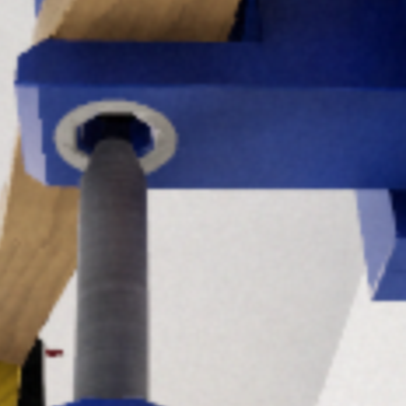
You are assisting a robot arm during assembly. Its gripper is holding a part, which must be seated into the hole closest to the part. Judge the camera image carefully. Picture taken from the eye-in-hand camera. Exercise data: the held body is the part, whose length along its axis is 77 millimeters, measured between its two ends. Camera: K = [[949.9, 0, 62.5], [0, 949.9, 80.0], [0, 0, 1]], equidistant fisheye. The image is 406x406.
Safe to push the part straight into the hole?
Not yet. Swing the part's back end 4 deg towards the camera, pivoting on its leading end. Shift the part 0.8 mm away from the camera. Then guide it straight in.
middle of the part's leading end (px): (113, 147)
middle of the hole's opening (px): (115, 140)
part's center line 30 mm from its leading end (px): (111, 382)
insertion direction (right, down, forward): [0.05, -0.73, 0.68]
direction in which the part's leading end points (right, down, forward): [0.04, -0.78, 0.63]
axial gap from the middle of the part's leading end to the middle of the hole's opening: 1.8 mm
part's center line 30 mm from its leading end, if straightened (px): (108, 374)
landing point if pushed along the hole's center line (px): (114, 136)
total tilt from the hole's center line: 4 deg
